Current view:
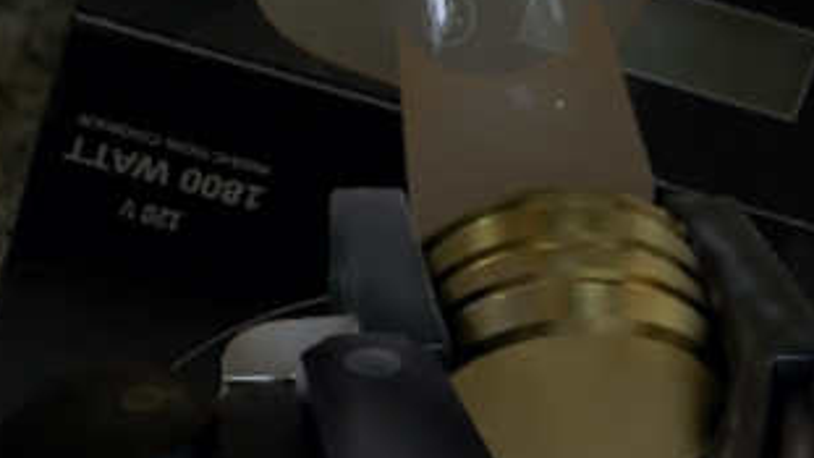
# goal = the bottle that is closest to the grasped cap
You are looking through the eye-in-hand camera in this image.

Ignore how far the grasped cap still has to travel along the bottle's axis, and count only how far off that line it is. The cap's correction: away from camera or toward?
Toward the camera.
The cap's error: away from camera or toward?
Away from the camera.
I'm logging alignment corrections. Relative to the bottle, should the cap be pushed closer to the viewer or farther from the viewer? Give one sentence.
It should be pushed closer to the viewer.
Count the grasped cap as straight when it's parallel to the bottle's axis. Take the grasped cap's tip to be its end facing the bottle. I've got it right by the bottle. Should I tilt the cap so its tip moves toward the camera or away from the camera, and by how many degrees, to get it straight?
Tip away from the camera, 12°
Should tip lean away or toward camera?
away
